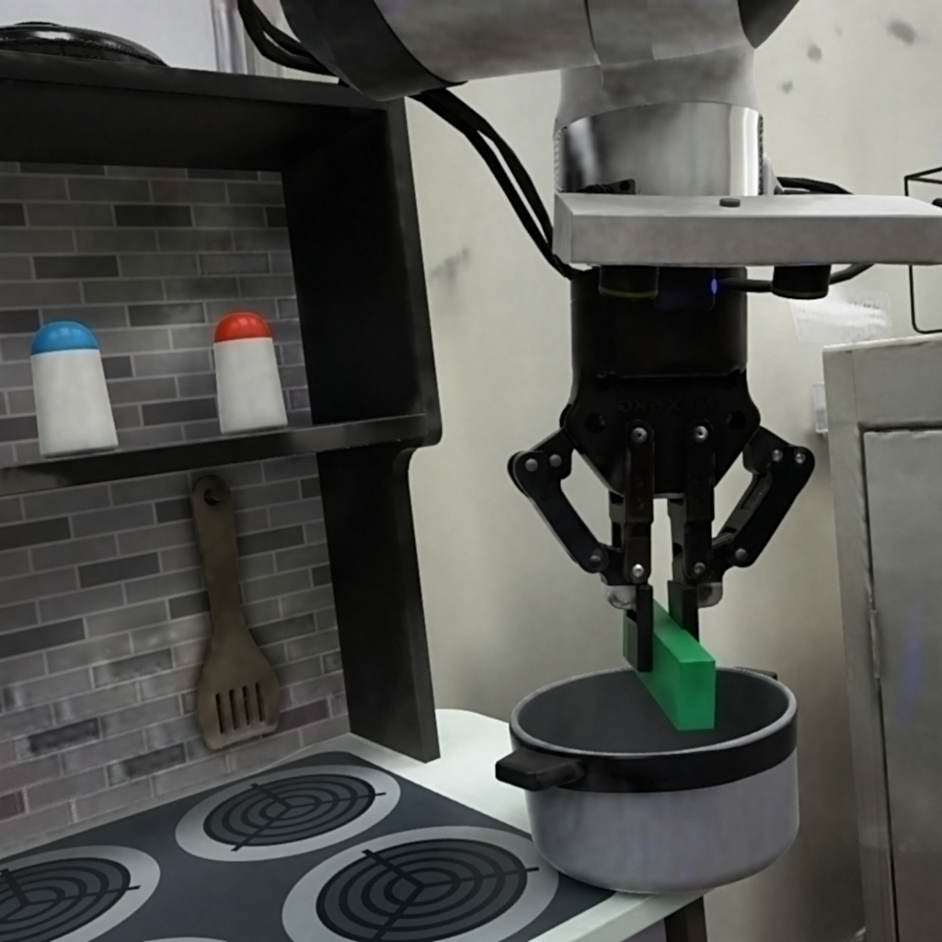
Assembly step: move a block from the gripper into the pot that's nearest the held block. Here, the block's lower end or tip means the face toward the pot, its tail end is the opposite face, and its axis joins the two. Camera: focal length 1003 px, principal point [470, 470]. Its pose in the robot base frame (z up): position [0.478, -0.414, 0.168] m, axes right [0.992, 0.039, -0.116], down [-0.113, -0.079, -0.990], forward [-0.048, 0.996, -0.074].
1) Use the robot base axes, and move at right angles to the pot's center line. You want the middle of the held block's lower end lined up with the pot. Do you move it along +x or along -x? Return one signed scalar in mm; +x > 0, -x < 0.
-5.9
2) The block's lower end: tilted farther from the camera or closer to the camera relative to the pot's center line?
Farther
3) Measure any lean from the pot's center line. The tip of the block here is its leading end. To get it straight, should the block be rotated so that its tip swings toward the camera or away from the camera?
Toward the camera
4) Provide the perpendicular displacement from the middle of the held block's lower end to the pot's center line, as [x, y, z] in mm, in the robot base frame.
[-5.9, 8.5, 0.0]
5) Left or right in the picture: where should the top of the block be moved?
Left
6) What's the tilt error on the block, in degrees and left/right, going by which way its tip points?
6° left
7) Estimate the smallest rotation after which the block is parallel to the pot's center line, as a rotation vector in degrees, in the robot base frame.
[-4, -6, 0]
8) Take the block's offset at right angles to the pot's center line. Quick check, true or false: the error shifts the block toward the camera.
True
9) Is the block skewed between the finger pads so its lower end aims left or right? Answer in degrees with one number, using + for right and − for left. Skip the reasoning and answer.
0
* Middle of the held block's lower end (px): [663, 688]
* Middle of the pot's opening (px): [649, 703]
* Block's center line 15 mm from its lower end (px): [664, 655]
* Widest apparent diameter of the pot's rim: 272 px
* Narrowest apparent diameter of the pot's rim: 86 px
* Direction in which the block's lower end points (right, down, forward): [0.02, 0.99, 0.15]
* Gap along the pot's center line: 8.6 mm
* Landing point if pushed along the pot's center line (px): [665, 708]
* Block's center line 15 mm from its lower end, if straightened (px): [660, 655]
